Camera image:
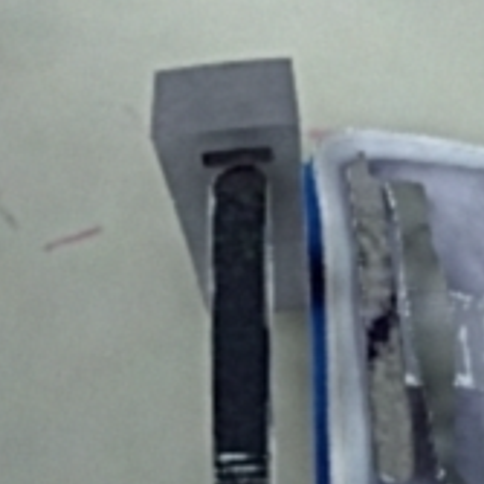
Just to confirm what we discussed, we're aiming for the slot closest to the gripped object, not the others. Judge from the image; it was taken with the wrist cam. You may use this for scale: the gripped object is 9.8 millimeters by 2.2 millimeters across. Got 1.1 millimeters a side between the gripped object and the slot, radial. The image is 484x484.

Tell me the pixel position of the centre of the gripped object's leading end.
(239, 167)

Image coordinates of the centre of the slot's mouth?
(237, 156)

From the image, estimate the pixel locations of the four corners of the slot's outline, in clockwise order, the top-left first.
(200, 152), (272, 145), (274, 162), (204, 168)

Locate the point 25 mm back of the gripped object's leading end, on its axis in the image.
(240, 265)

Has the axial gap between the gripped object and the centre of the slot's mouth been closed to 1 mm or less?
Yes

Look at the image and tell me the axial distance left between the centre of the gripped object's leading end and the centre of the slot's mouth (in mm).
1 mm

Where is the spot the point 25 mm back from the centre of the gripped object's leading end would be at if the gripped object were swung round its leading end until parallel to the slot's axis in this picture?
(242, 260)

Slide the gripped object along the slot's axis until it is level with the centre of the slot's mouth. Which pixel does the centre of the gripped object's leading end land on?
(238, 165)

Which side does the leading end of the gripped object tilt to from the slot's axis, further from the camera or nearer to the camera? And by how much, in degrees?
Nearer, 4 degrees

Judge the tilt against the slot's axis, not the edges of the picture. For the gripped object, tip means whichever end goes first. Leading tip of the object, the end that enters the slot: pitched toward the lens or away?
Toward the lens

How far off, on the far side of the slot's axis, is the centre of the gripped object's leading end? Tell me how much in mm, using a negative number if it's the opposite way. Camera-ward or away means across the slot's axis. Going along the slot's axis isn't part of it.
2

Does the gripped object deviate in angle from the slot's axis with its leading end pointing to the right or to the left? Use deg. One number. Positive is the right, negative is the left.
1

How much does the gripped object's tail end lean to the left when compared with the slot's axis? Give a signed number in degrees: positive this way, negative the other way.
1
